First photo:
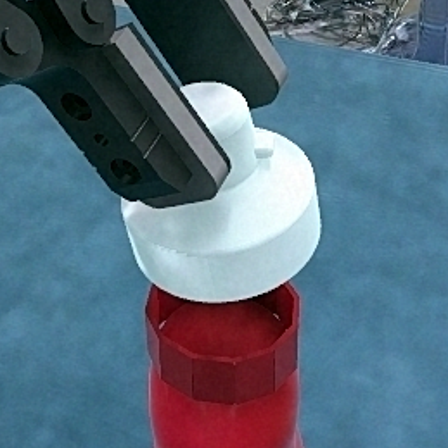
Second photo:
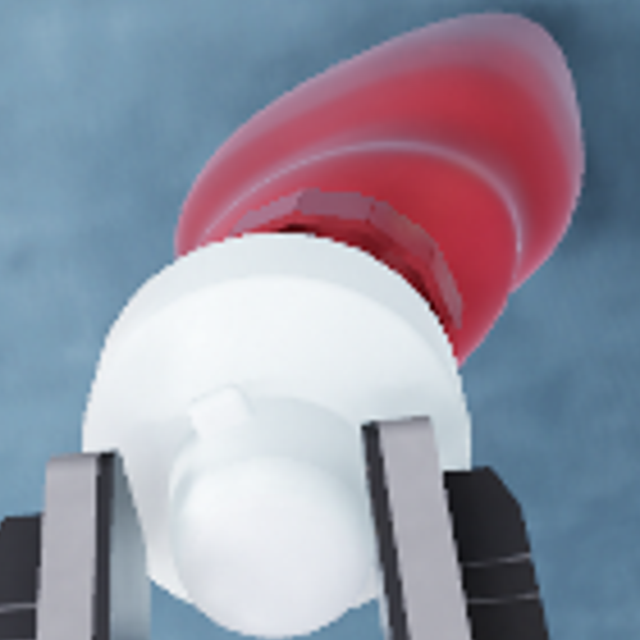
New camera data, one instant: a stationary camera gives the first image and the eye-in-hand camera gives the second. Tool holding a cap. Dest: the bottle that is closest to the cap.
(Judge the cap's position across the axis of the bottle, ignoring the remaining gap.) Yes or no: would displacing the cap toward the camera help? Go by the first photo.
Yes
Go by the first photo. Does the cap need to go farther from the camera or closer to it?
Closer to the camera, by 1.4 mm.
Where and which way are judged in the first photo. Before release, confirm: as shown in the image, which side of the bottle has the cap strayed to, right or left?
Right
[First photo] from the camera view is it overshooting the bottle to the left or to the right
to the right
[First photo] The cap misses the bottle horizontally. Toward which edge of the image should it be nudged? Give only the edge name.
left
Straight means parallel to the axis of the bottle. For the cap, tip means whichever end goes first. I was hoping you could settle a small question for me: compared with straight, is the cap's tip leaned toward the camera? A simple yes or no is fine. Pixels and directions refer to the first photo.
No
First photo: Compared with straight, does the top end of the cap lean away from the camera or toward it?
toward
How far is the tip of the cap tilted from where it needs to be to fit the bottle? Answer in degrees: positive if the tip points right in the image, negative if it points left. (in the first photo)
+8°
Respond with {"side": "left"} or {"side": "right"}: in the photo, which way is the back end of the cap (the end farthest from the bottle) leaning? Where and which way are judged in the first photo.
{"side": "left"}
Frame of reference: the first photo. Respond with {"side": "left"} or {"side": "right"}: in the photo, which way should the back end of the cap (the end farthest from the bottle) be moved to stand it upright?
{"side": "right"}
